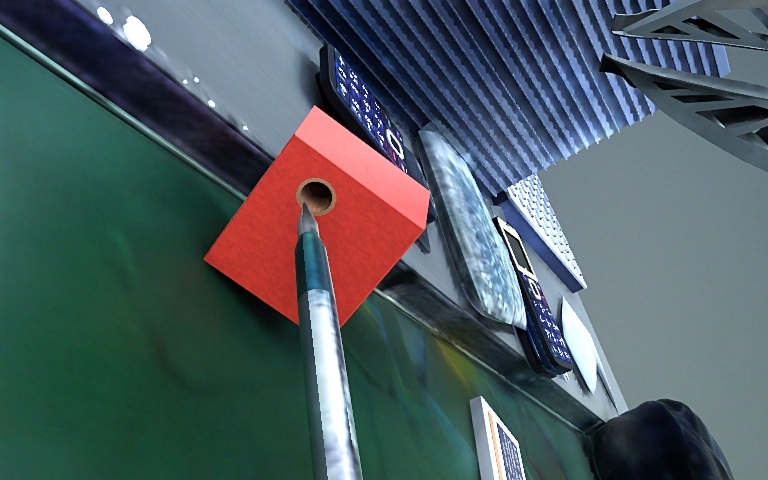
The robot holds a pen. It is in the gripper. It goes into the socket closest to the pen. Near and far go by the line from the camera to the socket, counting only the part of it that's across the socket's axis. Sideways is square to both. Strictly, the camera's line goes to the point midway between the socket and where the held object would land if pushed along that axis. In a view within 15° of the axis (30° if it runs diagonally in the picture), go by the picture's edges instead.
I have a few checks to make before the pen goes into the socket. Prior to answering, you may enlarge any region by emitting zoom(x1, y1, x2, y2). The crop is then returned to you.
zoom(230, 150, 350, 270)
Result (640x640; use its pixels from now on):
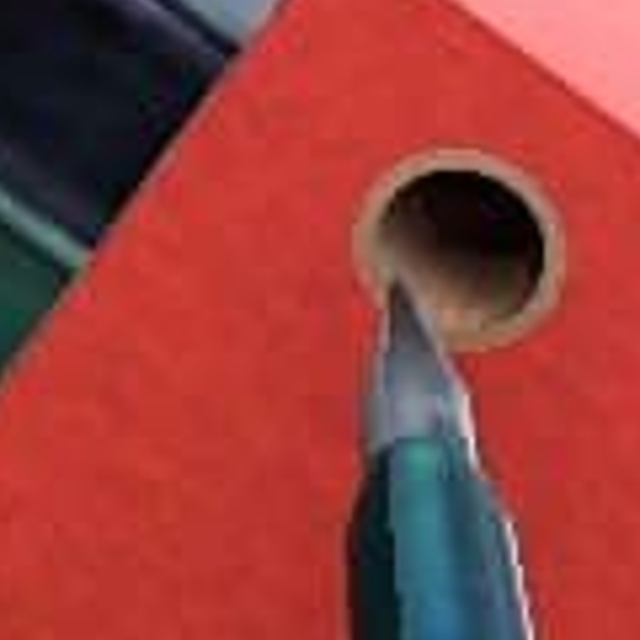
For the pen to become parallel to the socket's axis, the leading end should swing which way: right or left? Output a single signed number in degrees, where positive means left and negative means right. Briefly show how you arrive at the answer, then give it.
Leading end at (396,281)
30 mm back along its center line: (429,556)
If it were straight, that would be at (295,472)
The difference has a component of 157.0 px right
At about 17.84 px/mm, that's 157.0 / 17.84 = 8.8 mm
Its back end leans asin(8.8 / 30) = 17° that way, so its leading end points left
Answer: -17
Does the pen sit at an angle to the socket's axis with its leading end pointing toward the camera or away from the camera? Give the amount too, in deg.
Toward, 3°
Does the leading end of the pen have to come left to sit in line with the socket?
No
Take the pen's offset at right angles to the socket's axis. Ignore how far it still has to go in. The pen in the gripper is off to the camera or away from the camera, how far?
To the camera, 0.6 mm.
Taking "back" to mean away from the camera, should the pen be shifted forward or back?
back
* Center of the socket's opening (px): (459,250)
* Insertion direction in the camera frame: [0.10, -0.40, 0.91]
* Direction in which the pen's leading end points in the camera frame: [-0.14, -0.56, 0.82]
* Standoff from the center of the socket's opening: 10.6 mm
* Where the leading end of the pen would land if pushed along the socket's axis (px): (426,223)
